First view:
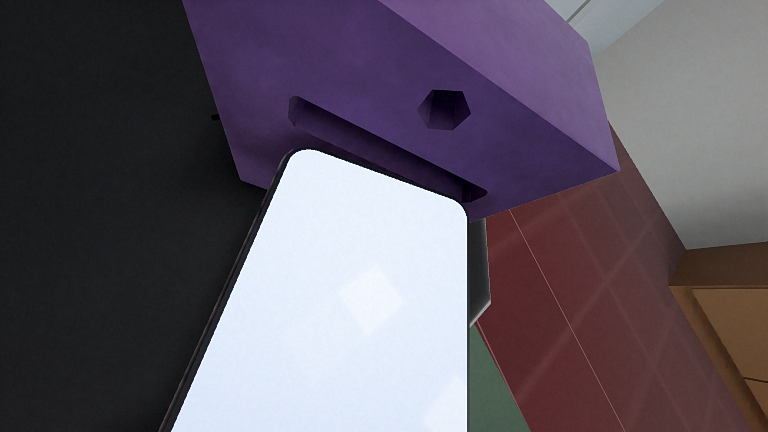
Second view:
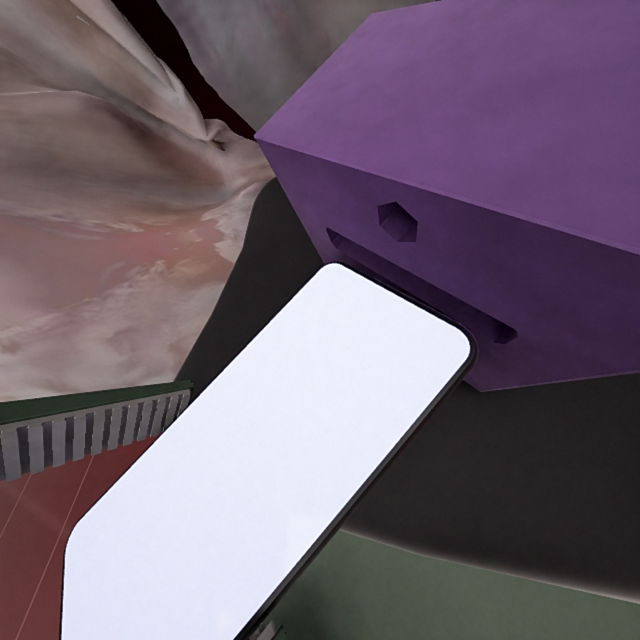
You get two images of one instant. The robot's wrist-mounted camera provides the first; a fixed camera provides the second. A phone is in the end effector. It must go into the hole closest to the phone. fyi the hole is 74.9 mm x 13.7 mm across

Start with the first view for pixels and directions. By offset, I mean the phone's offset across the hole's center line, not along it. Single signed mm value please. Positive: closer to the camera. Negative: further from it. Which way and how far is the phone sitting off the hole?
-6.9

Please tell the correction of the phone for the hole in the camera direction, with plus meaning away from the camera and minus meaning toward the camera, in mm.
-6.9 mm

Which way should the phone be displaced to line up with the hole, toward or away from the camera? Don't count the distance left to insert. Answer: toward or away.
toward

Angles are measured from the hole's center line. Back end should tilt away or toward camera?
away

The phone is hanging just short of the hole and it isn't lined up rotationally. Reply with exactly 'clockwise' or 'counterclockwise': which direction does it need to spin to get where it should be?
clockwise

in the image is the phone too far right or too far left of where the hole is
too far left

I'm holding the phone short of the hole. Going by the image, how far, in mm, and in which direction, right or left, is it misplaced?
2.2 mm, left

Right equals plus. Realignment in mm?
2.2 mm

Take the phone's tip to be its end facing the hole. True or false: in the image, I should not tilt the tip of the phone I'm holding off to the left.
True

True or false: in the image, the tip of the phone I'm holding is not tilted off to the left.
False
